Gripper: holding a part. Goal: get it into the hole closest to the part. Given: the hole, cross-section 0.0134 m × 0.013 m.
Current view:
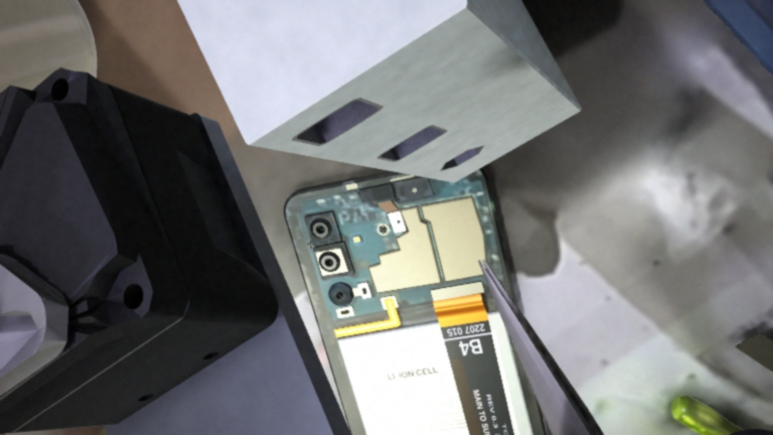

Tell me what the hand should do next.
Tilt the part's tail end 2° further from the camera, pivoting on its leading end. Turn it 5° clockwise, as seen from its tail end. Then push it straight in.
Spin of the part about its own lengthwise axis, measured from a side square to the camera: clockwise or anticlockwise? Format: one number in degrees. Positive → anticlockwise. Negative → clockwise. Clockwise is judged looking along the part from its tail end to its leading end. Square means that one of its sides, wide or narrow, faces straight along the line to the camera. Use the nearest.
+18
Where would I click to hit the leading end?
(481, 259)
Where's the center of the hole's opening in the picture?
(412, 144)
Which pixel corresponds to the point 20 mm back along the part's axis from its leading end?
(525, 341)
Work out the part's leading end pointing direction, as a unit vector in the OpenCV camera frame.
[-0.46, -0.86, 0.21]
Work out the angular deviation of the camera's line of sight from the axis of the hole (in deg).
77
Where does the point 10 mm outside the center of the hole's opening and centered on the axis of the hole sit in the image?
(432, 182)
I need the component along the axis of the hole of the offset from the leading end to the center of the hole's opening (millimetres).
31
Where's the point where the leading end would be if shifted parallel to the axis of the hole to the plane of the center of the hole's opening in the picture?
(418, 139)
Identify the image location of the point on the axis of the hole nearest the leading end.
(474, 264)
